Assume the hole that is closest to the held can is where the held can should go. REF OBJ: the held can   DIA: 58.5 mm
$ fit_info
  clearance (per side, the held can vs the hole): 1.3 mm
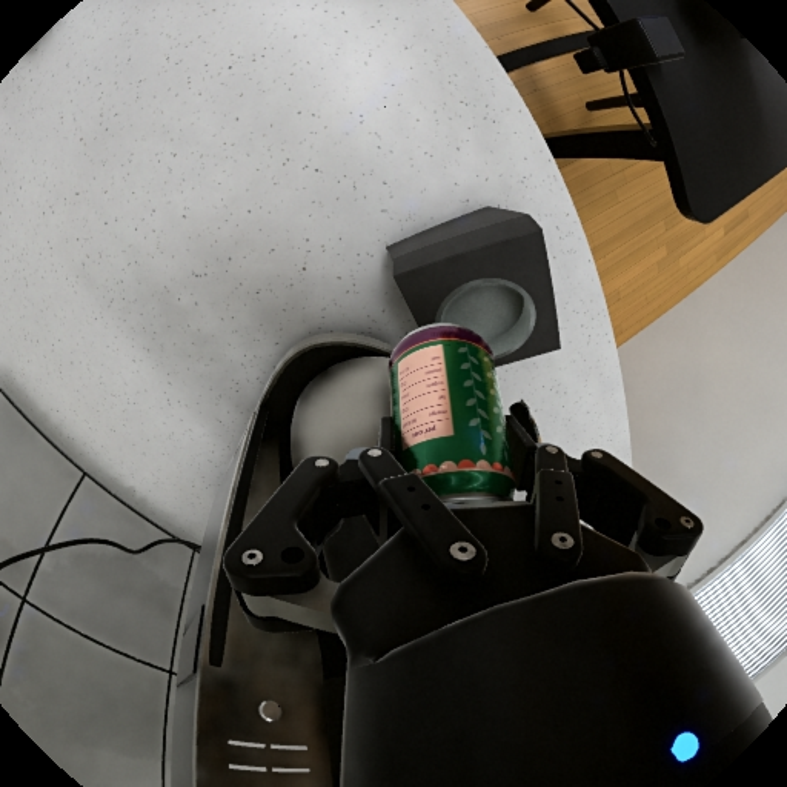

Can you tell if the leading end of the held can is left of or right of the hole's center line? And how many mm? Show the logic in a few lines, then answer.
Leading end at [440, 356], hole at [486, 323]
Gap along the axis ≈ 36.6 mm
Pushed straight in, it lands at [435, 318]
Its miss has a component of 48.8 px left
Scale that way ≈ 1.53 px/mm
Offset = 48.8 / 1.53 = 31.9 mm
=> 31.9 mm left

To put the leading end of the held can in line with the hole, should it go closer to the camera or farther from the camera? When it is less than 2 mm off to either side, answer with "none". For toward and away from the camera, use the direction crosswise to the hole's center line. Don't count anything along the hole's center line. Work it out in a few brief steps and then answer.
Leading end at [440, 356], hole at [486, 323]
Gap along the axis ≈ 36.6 mm
Pushed straight in, it lands at [435, 318]
Its miss has a component of 14.7 px closer to the camera
Scale that way ≈ 1.23 px/mm
Offset = 14.7 / 1.23 = 12.0 mm
=> Farther

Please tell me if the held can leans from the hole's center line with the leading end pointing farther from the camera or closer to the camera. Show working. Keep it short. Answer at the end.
Leading end at [440, 356]
50 mm back along its center line: [449, 434]
If it were straight, that would be at [447, 429]
The difference has a component of 5.2 px farther from the camera
At about 1.24 px/mm, that's 5.2 / 1.24 = 4.2 mm
Its rear end leans asin(4.2 / 50) = 5° that way, so its leading end points closer to the camera
=> Closer

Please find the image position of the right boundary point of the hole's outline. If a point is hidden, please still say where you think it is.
[530, 314]

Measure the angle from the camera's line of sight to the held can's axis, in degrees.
47

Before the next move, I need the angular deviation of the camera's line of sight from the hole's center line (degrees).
38

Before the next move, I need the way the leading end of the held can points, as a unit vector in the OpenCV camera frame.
[0.00, -0.80, 0.61]

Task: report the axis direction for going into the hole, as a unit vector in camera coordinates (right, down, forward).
[0.02, -0.75, 0.67]
